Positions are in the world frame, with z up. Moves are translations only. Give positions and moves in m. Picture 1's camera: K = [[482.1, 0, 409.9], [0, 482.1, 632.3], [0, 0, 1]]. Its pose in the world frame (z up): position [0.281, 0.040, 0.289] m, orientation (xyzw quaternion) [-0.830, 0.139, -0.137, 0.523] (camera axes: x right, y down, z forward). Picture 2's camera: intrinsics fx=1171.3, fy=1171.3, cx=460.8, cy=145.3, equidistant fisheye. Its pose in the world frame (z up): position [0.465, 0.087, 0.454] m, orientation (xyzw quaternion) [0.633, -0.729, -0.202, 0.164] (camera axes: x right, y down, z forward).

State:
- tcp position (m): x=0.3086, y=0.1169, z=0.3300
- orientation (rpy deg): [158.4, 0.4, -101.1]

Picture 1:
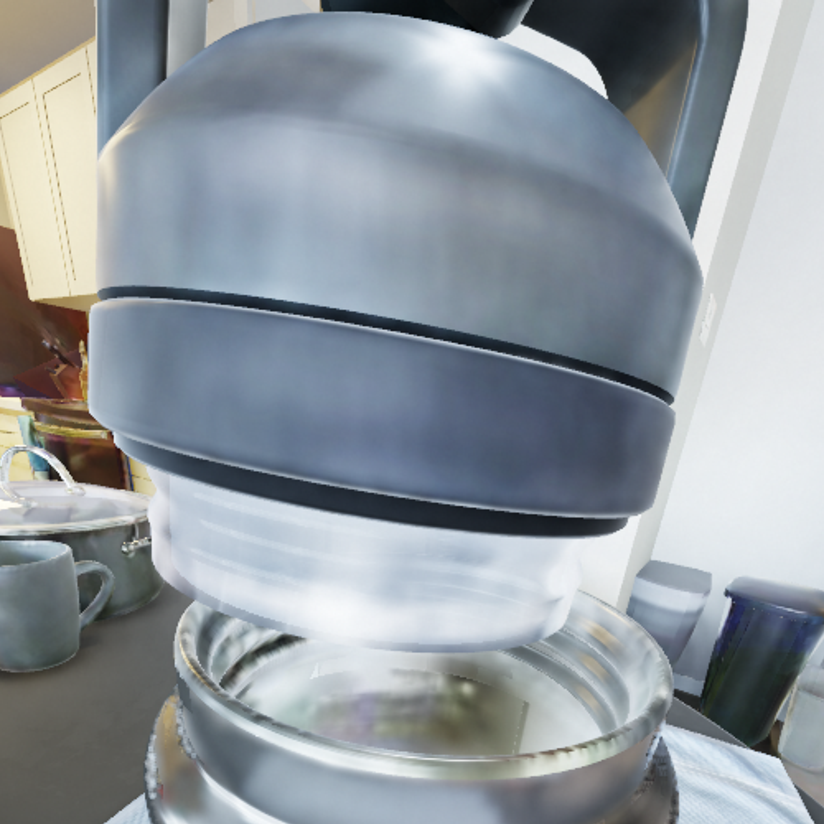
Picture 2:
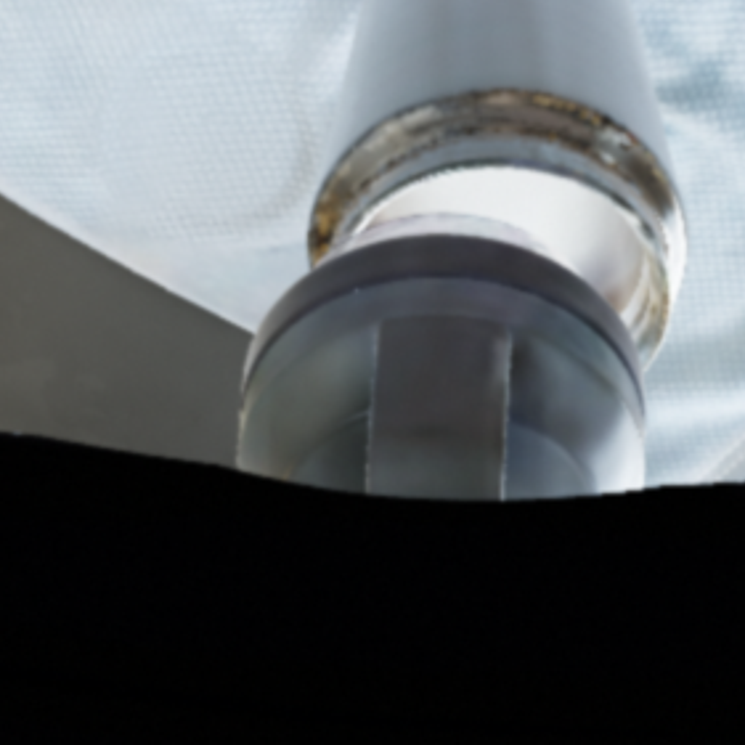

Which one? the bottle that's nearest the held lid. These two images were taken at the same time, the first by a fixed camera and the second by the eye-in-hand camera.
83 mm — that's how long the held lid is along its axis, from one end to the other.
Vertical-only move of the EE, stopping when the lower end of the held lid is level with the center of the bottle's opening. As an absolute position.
x=0.3086, y=0.1169, z=0.3253

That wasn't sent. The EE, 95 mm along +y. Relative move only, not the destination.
x=0.0000, y=0.0950, z=0.0000
